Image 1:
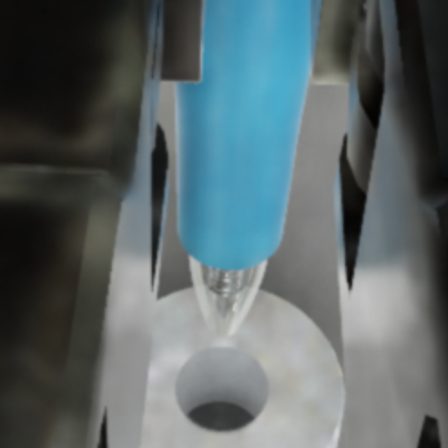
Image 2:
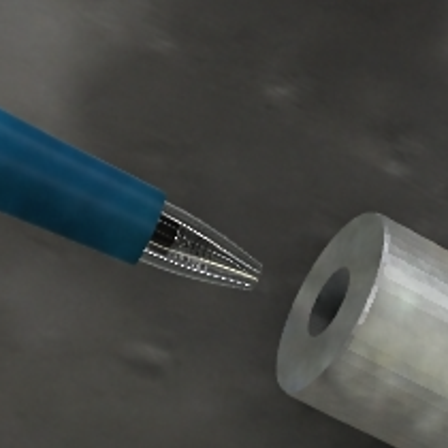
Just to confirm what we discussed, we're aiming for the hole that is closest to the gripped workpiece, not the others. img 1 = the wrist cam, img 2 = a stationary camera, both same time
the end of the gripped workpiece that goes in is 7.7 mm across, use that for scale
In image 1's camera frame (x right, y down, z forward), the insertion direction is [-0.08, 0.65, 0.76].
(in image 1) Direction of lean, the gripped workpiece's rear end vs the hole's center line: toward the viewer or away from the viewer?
Away

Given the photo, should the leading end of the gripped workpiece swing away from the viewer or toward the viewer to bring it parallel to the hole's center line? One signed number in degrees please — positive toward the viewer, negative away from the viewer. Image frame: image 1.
-6.6

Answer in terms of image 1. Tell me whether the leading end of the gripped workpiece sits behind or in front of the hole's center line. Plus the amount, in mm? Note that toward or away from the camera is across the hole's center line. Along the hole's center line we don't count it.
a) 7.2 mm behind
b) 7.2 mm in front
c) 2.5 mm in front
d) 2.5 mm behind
d
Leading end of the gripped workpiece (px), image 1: (223, 322)
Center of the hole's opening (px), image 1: (222, 388)
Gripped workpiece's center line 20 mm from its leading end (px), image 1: (233, 190)
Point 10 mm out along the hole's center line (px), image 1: (224, 340)
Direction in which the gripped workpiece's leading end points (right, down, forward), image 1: [-0.09, 0.73, 0.68]
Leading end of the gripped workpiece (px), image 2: (256, 277)
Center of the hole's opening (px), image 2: (328, 301)
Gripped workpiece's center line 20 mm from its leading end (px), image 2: (107, 210)
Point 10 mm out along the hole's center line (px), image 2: (260, 266)
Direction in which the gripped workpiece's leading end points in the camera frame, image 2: [0.88, 0.38, 0.30]
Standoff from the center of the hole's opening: 9.1 mm
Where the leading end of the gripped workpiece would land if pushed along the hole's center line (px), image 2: (318, 309)
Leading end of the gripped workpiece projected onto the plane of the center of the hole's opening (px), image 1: (221, 366)
